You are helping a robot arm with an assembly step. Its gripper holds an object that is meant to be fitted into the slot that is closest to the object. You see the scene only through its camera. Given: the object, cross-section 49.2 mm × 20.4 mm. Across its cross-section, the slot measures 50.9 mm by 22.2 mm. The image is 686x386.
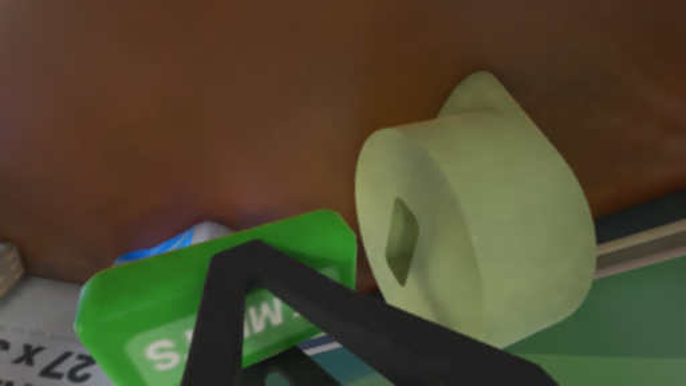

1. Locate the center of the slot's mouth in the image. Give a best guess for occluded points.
x=399, y=244
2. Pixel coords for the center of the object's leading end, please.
x=348, y=264
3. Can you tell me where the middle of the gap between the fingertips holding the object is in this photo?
x=246, y=297
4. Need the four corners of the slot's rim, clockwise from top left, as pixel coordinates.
x=396, y=192, x=421, y=224, x=403, y=291, x=384, y=258
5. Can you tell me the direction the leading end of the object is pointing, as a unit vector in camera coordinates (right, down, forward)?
[0.90, -0.24, 0.38]
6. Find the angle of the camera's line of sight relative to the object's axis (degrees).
71°
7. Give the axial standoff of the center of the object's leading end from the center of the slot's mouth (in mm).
35 mm
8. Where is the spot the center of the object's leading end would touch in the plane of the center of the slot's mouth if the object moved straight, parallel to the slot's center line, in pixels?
x=425, y=240
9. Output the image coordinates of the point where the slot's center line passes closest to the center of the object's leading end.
x=333, y=265
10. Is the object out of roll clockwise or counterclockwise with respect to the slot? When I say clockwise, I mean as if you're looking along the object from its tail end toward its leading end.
counterclockwise
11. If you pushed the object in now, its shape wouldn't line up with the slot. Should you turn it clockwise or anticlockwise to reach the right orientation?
Turn it clockwise.
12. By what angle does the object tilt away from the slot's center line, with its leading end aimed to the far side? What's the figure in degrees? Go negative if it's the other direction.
5
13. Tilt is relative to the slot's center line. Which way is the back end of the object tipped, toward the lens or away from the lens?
Toward the lens
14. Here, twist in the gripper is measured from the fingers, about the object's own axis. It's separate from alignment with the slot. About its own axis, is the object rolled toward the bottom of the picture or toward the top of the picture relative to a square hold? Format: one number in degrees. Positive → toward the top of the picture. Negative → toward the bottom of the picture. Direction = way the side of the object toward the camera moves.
7
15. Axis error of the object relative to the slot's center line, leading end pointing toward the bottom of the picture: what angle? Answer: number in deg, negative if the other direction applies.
-2
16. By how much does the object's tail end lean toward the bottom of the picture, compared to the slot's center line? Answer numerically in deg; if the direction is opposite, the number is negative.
2
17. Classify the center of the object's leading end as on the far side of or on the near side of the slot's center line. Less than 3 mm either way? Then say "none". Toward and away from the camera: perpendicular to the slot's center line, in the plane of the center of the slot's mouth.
near side
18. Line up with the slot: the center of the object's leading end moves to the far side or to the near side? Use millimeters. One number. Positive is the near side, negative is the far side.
-26
